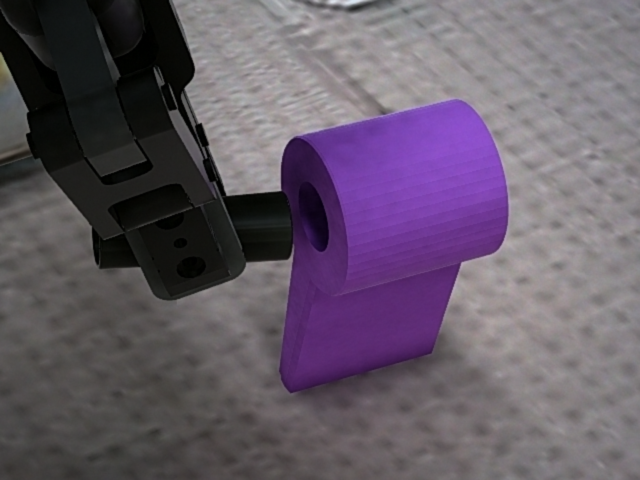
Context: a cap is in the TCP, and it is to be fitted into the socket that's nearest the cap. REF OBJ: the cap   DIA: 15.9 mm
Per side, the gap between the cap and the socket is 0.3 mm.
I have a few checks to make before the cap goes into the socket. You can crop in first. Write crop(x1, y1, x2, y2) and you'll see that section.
crop(30, 70, 410, 450)
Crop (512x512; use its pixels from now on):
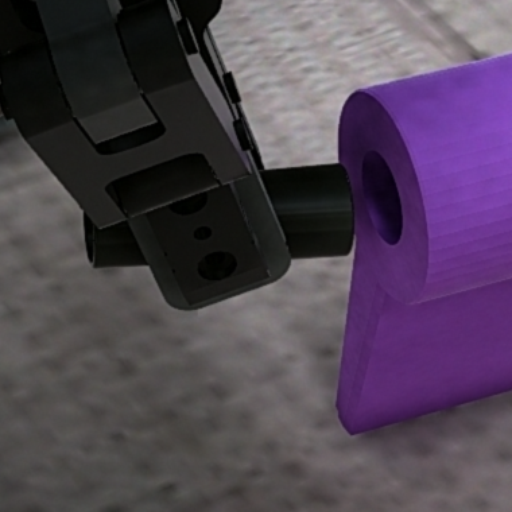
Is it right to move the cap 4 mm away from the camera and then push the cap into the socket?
Not yet. That move goes the wrong way. Swing the cap's tail end 9.5° down in the image and 7.1° towards the camera, pivoting on its leading end. Move the cap 4 mm towards the camera. Then slide it straight in.
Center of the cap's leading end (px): (344, 209)
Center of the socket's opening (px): (381, 197)
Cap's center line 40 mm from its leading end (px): (111, 227)
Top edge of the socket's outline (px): (369, 150)
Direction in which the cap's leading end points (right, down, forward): [0.97, -0.08, 0.23]
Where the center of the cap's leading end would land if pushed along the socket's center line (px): (374, 201)
